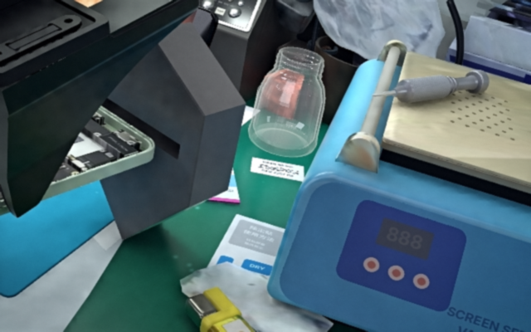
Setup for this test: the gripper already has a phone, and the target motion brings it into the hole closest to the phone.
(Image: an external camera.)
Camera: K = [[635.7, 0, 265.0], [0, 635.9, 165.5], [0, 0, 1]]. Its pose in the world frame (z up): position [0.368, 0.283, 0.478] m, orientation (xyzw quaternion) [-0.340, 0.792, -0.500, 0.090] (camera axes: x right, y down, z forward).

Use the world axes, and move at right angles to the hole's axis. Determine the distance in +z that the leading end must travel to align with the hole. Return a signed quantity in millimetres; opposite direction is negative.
-2

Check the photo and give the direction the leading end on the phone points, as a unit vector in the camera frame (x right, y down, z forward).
[0.61, -0.27, 0.74]

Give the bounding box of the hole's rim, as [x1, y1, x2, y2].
[95, 91, 180, 160]

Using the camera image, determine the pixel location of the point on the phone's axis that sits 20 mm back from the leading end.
(91, 132)

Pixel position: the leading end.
(120, 123)

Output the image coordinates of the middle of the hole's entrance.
(135, 124)

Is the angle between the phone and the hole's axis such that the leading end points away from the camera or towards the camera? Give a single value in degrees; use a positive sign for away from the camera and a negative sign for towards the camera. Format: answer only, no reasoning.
1

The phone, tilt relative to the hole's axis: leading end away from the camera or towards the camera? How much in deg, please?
Away, 1°

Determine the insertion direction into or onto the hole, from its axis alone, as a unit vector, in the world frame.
[0.00, -1.00, 0.00]

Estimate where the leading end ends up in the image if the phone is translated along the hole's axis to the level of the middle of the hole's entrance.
(134, 120)

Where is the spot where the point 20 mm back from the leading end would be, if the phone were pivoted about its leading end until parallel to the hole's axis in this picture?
(91, 132)

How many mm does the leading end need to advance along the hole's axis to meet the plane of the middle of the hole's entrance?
10 mm

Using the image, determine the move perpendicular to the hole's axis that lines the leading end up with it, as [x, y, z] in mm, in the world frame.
[-1.2, 0.0, -2.1]

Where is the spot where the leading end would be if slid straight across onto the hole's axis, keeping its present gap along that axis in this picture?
(121, 128)

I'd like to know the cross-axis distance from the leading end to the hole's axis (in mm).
2 mm
